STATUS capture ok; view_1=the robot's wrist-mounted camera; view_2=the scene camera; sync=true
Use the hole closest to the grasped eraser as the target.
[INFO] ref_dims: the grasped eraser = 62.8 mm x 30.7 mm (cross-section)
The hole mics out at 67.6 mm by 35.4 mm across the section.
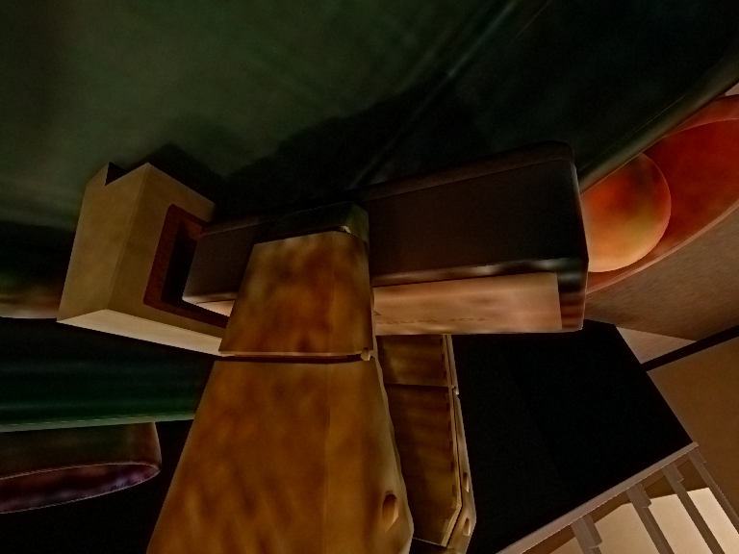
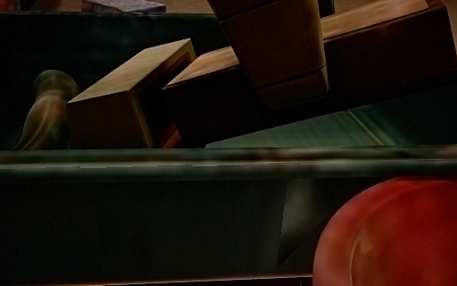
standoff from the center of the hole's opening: 0.81 cm
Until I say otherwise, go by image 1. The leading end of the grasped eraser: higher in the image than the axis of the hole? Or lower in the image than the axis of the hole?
lower
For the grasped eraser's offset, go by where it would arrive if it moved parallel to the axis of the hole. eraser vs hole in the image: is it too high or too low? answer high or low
low
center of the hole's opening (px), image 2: (178, 108)
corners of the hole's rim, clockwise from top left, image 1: (181, 215), (294, 275), (288, 340), (159, 301)
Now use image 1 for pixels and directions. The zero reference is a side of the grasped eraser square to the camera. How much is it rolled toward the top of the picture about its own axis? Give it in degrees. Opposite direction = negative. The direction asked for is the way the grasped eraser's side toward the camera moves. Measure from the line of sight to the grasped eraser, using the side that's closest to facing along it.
24
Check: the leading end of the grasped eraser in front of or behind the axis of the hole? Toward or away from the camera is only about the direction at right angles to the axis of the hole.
in front
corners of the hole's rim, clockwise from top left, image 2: (144, 97), (186, 58), (204, 116), (168, 167)
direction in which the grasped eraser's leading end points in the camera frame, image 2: [-0.91, 0.22, 0.36]
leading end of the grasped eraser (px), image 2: (191, 98)
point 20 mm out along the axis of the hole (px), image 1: (274, 277)
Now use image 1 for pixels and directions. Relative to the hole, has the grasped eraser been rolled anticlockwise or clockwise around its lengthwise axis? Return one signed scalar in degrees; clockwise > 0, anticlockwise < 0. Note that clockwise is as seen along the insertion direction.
0
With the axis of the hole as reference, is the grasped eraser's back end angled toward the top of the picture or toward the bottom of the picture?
down
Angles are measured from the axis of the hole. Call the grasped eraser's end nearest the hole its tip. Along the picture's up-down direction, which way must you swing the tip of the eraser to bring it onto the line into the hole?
Downward
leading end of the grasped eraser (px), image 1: (250, 288)
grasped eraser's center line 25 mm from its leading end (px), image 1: (296, 283)
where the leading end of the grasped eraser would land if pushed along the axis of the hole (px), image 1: (237, 291)
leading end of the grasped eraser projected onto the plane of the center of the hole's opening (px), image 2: (177, 101)
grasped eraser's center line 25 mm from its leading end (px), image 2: (236, 85)
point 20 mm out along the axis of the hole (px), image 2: (214, 100)
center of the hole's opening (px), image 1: (241, 285)
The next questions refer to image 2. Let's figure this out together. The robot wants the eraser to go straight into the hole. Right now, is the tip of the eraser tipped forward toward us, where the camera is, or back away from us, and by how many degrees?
Back away from us, 3 degrees.
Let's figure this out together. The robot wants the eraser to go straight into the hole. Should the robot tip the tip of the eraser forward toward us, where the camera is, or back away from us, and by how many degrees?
Forward toward us, 3 degrees.
